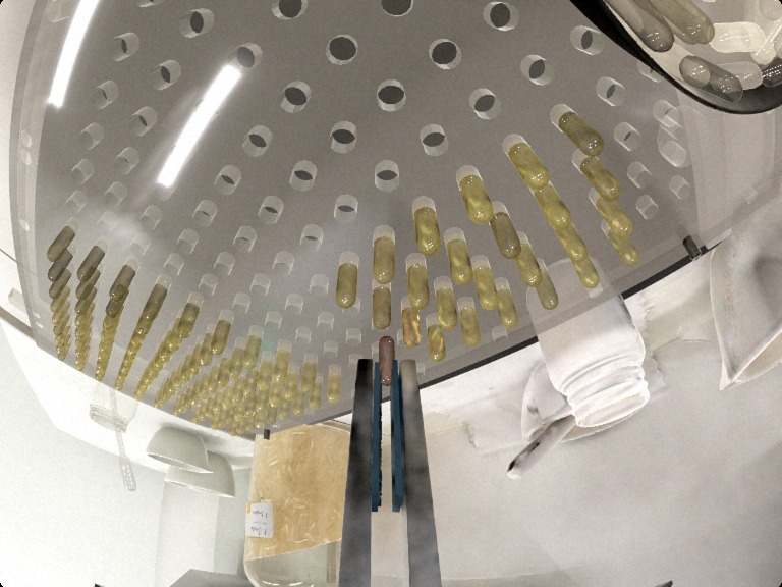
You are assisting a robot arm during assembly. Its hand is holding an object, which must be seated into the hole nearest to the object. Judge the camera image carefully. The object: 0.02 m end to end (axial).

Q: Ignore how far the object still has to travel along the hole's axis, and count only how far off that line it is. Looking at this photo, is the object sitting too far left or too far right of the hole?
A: It's sitting too far right.

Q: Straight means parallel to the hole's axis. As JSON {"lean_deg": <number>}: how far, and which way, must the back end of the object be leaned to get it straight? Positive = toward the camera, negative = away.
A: {"lean_deg": 21.4}

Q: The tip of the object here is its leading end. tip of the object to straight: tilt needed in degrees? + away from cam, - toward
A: +21.4°

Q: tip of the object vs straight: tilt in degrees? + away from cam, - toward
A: -21.4°
